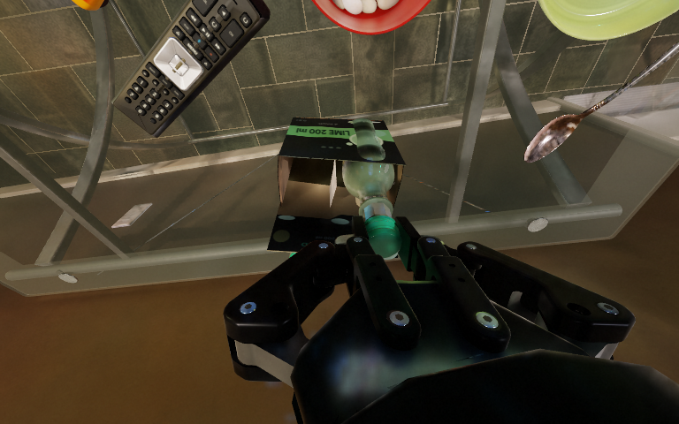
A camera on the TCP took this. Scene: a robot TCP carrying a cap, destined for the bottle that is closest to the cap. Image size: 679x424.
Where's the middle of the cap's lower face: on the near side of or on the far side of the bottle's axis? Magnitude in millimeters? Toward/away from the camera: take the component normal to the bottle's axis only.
Near side, 1.7 mm

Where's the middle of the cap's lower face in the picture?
[378, 229]

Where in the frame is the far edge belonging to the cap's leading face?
[381, 241]

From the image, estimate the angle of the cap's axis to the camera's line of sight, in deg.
46 deg

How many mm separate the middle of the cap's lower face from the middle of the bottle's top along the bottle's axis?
6.5 mm

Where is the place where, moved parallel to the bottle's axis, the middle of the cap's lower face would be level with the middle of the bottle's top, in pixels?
[377, 222]

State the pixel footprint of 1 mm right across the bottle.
1.4

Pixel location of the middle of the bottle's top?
[378, 224]

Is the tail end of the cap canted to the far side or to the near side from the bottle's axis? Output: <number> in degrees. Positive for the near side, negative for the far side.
0

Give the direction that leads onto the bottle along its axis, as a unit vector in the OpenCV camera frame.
[-0.01, -0.64, 0.77]

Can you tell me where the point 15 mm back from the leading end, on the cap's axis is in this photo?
[382, 245]

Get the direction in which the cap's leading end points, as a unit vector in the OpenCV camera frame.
[-0.01, -0.65, 0.76]
